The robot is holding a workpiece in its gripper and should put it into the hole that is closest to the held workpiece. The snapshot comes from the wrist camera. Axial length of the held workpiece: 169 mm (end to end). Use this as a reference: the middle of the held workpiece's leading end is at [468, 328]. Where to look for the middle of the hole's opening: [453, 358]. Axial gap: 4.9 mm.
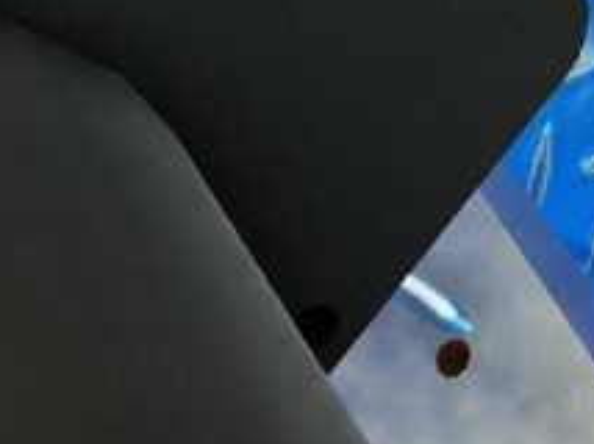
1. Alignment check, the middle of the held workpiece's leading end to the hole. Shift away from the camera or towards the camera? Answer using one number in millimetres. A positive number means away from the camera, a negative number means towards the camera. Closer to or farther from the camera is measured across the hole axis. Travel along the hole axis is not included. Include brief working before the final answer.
Leading end at [468, 328], hole at [453, 358]
Gap along the axis ≈ 4.9 mm
Pushed straight in, it lands at [483, 337]
Its miss has a component of 18.8 px towards the camera
Scale that way ≈ 4.8 px/mm
Offset = 18.8 / 4.8 = 3.9 mm
=> 3.9
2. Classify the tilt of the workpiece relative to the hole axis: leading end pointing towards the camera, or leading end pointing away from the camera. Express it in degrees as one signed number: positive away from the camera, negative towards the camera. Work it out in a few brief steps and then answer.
Leading end at [468, 328]
10 mm back along its center line: [431, 305]
If it were straight, that would be at [438, 310]
The difference has a component of 8.6 px away from the camera
At about 4.8 px/mm, that's 8.6 / 4.8 = 1.8 mm
Its back end leans asin(1.8 / 10) = 10° that way, so its leading end points towards the camera
=> -10
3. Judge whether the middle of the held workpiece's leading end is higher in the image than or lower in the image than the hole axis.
Higher
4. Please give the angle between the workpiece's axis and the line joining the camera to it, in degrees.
46 deg
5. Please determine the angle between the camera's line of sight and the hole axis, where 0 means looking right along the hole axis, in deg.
36 deg
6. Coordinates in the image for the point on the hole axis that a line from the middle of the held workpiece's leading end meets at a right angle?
[438, 349]
